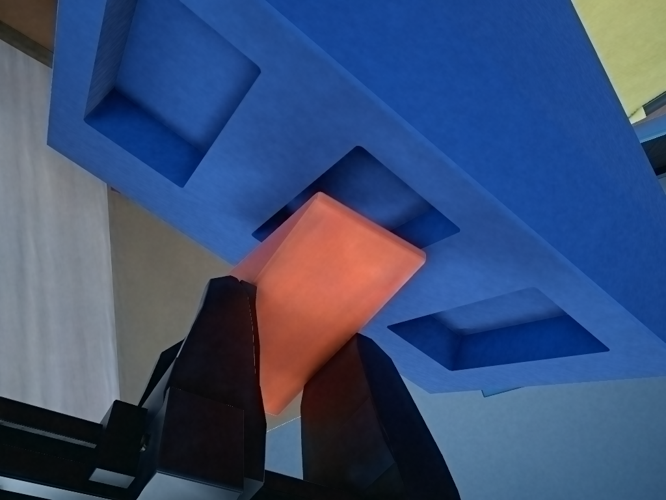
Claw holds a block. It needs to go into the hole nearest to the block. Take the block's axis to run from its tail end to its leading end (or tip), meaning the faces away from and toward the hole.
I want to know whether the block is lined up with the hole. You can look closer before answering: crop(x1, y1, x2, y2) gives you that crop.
crop(90, 20, 500, 430)
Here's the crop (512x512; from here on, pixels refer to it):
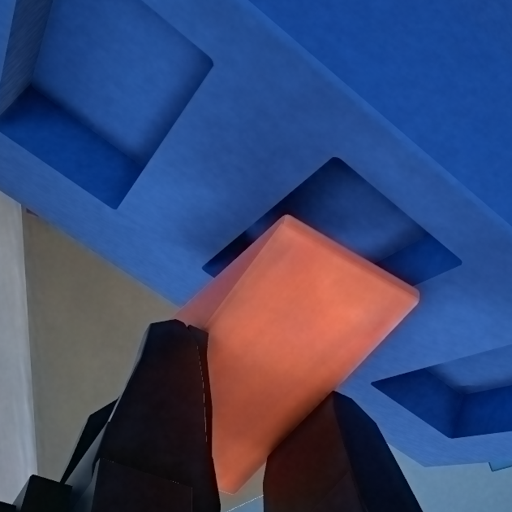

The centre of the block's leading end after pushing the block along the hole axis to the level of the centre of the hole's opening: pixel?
[296, 258]

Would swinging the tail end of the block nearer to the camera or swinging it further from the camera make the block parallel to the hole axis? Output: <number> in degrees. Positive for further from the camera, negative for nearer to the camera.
5

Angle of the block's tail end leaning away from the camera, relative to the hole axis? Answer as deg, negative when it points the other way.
-5

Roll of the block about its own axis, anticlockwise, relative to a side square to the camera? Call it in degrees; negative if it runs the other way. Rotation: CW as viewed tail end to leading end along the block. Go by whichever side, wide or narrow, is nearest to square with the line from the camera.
-26

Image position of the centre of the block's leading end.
[267, 316]

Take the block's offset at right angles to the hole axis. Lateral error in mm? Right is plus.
-3.9 mm

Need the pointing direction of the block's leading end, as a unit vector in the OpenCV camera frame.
[0.14, -0.82, 0.56]

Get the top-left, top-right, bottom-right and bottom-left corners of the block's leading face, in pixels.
[145, 338], [284, 210], [424, 288], [256, 384]

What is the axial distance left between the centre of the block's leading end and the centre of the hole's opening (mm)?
15.0

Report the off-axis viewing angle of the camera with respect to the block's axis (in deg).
59

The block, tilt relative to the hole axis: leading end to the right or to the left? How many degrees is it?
13 degrees left

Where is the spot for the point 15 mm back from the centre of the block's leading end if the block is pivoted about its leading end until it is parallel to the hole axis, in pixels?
[235, 382]

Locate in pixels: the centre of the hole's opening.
[313, 265]
